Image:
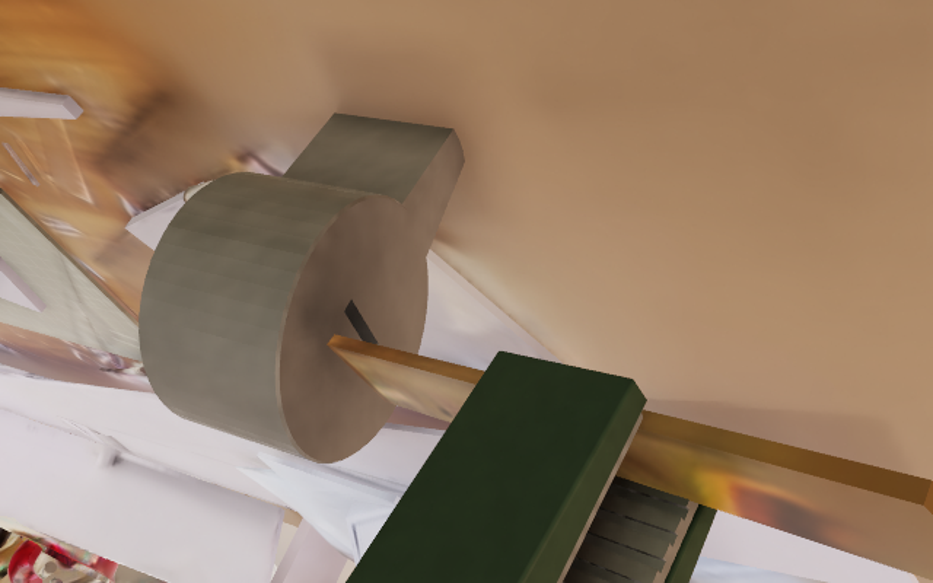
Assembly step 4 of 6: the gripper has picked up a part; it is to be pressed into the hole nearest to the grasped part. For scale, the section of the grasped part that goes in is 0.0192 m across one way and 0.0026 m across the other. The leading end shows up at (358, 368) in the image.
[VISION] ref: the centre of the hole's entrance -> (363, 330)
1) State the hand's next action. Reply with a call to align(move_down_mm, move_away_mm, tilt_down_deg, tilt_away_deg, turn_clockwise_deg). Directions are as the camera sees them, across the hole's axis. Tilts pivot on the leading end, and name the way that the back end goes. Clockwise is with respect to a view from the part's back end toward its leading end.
align(-7.6, 19.9, 0, 19, -1)
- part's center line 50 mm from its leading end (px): (566, 427)
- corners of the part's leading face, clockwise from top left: (334, 333), (388, 390), (382, 400), (326, 344)
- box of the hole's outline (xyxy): [344, 298, 381, 360]
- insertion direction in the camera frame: [-0.89, -0.19, 0.41]
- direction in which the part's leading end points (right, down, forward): [-0.72, -0.12, 0.69]
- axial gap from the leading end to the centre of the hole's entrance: 12.7 mm
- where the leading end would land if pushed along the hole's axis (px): (304, 353)
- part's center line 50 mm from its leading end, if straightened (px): (609, 436)
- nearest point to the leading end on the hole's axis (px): (413, 343)
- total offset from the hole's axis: 21.3 mm
